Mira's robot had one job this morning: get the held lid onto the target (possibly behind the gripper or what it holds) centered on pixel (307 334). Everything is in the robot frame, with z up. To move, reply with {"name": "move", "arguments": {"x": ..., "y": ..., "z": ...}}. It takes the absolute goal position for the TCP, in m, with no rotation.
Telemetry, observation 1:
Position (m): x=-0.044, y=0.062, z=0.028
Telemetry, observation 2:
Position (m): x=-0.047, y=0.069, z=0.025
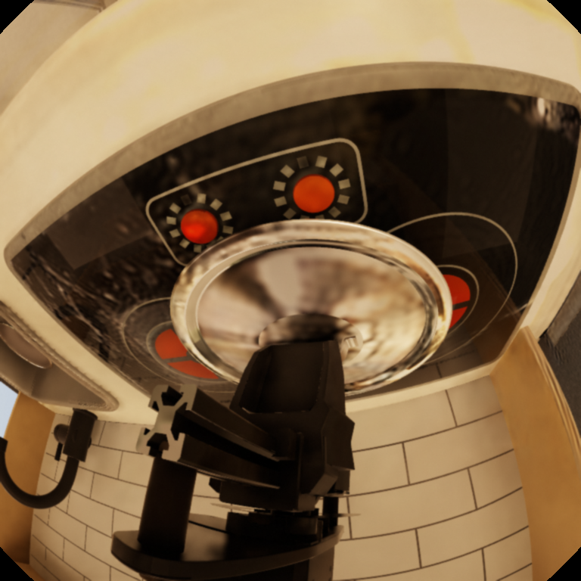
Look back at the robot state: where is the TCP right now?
x=-0.047, y=0.069, z=0.025

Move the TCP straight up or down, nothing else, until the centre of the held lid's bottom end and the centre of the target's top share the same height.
{"name": "move", "arguments": {"x": -0.047, "y": 0.069, "z": 0.008}}
